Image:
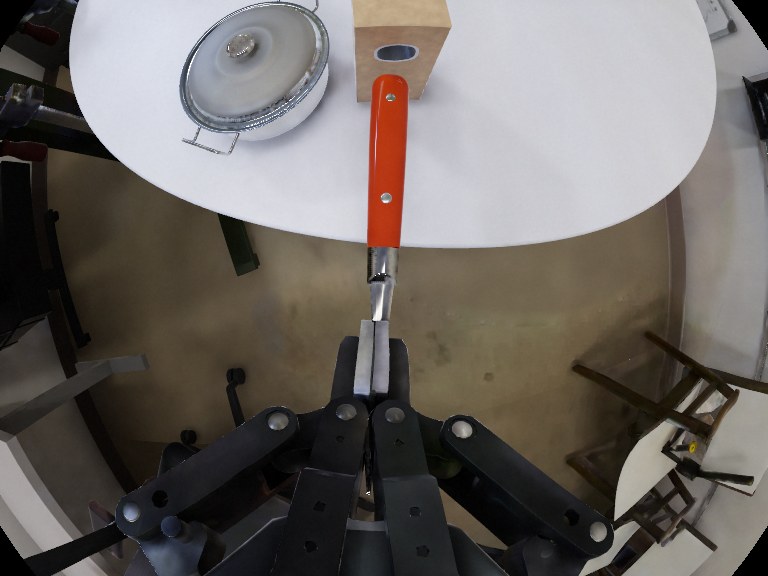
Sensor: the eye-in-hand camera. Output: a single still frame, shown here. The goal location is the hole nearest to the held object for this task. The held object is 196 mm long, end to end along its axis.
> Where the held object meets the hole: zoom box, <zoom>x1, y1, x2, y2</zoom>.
<zoom>300, 0, 490, 190</zoom>
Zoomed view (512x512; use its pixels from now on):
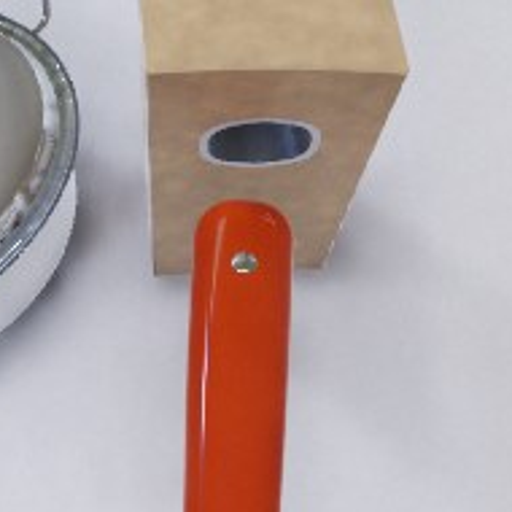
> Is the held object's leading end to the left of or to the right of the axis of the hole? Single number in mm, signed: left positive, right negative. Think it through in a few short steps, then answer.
Leading end at [244, 206], hole at [260, 143]
Gap along the axis ≈ 11.7 mm
Pushed straight in, it lands at [238, 156]
Its miss has a component of 22.8 px left
Scale that way ≈ 5.43 px/mm
Offset = 22.8 / 5.43 = 4.2 mm
Answer: 4.2
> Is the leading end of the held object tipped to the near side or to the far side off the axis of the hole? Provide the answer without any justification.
far side
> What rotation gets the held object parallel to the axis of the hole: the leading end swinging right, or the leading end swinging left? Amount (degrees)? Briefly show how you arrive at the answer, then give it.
Leading end at [244, 206]
50 mm back along its center line: [234, 441]
If it were straight, that would be at [272, 457]
The difference has a component of 34.1 px left
At about 6.0 px/mm, that's 34.1 / 6.0 = 5.7 mm
Its back end leans asin(5.7 / 50) = 7° that way, so its leading end points right
Answer: 7° left
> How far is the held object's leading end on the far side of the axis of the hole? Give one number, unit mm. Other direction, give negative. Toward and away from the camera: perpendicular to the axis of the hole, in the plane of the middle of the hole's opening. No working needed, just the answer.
4.2
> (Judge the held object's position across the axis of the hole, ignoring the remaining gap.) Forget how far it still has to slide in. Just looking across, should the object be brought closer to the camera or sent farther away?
closer
